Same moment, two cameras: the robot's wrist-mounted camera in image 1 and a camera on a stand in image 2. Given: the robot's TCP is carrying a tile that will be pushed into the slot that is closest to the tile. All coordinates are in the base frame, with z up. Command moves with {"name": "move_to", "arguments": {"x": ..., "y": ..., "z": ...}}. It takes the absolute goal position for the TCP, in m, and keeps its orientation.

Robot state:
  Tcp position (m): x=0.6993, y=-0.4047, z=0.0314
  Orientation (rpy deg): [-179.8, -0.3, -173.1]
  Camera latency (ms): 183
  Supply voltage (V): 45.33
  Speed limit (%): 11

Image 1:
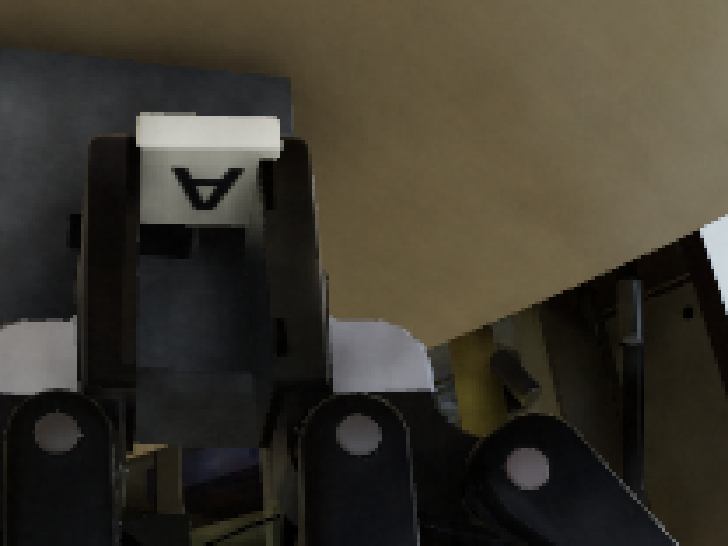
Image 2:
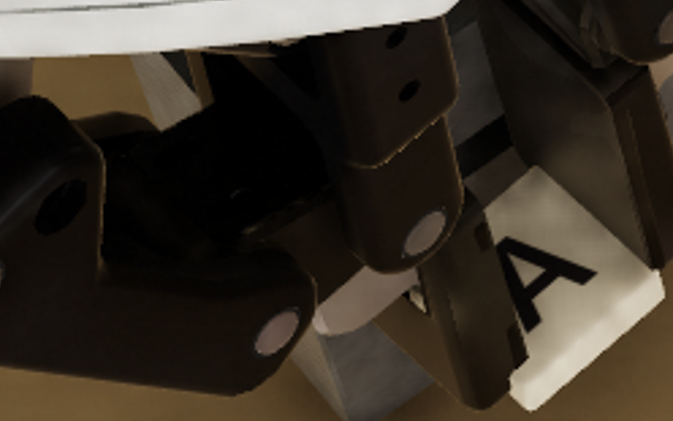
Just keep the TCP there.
{"name": "move_to", "arguments": {"x": 0.6993, "y": -0.4047, "z": 0.0314}}
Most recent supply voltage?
45.33 V
